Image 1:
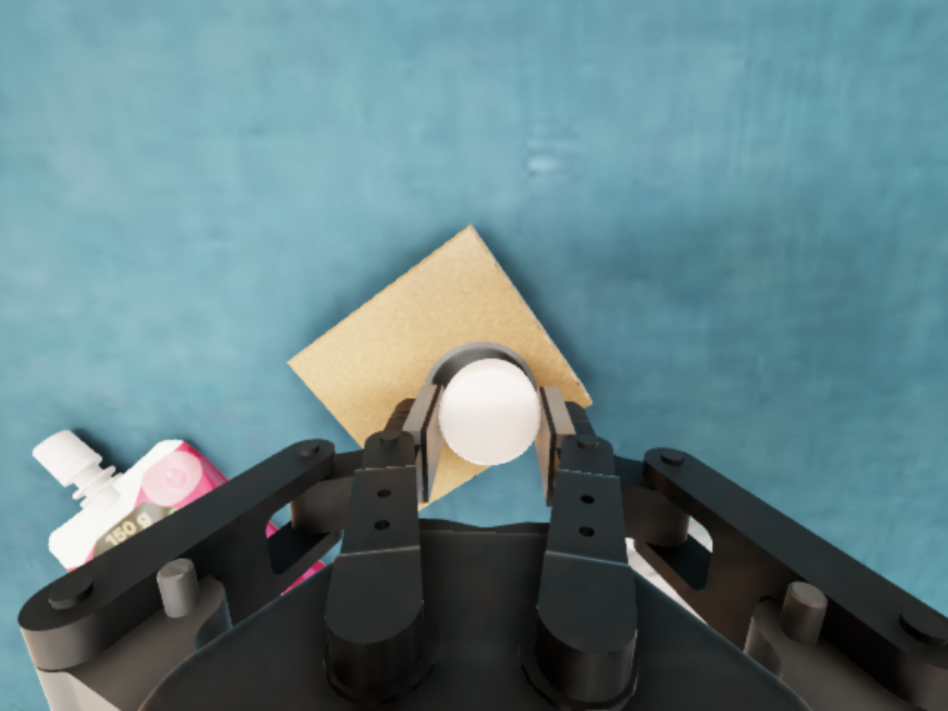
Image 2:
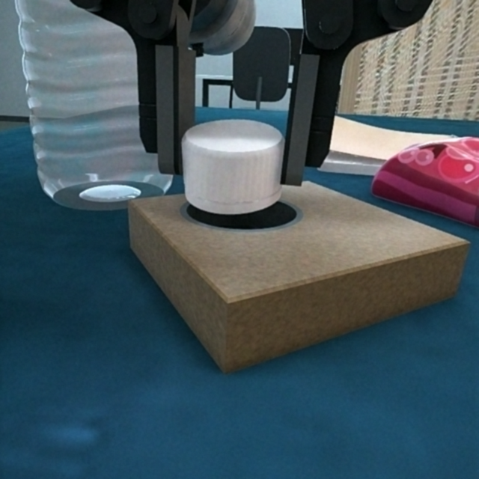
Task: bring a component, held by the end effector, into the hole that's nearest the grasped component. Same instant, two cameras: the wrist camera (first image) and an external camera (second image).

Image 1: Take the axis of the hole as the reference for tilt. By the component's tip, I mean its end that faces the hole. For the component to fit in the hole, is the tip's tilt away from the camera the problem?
Yes
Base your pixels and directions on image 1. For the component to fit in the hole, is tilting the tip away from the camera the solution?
No
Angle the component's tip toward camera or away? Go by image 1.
toward
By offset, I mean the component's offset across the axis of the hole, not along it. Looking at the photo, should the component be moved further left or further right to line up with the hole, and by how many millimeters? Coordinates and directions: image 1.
Further left, 3.3 mm
